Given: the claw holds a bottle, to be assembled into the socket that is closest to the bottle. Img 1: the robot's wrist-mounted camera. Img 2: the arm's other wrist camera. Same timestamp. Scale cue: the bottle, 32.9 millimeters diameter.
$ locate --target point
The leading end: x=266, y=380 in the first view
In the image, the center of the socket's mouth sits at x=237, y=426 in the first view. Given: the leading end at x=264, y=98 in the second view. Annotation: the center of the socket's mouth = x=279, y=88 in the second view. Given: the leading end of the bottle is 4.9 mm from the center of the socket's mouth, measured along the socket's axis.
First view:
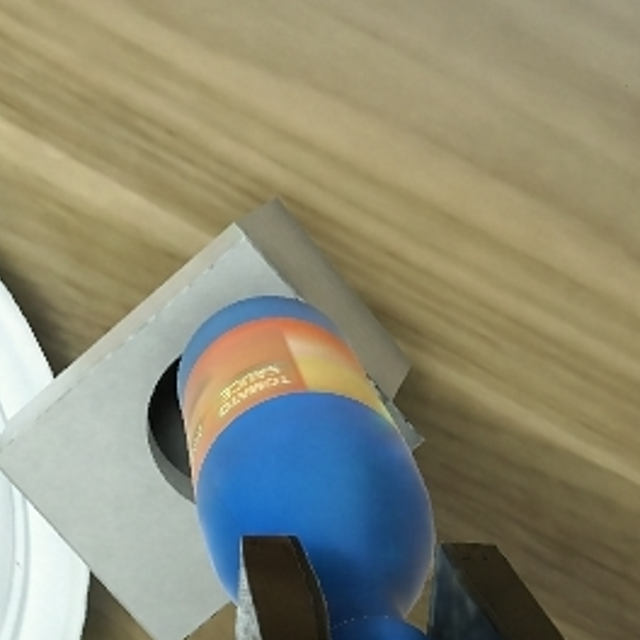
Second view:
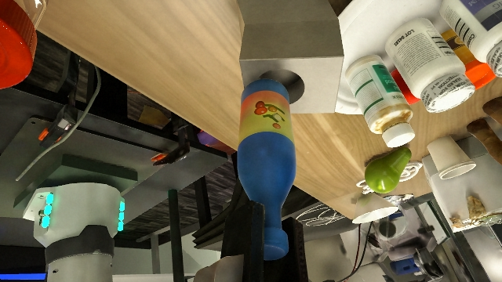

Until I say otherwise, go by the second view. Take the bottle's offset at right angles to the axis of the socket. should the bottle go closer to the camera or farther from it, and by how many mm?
closer to the camera, 4.8 mm
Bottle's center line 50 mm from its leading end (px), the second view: x=266, y=151
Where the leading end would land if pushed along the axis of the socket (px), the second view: x=265, y=93

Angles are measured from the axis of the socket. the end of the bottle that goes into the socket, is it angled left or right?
left

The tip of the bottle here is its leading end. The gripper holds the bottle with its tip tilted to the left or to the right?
The tip is tilted to the left.
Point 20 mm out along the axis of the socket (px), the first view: x=244, y=449
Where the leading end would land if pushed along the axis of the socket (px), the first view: x=264, y=375
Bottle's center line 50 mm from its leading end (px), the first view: x=306, y=493
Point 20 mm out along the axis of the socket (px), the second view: x=278, y=110
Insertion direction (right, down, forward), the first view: [0.04, -0.14, 0.99]

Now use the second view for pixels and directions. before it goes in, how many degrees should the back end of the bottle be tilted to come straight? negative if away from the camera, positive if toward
-9°

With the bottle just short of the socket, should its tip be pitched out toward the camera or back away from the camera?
Out toward the camera

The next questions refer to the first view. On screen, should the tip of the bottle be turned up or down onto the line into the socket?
down

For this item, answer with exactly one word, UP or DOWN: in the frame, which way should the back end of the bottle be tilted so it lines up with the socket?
UP

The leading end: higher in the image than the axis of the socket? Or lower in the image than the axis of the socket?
Higher
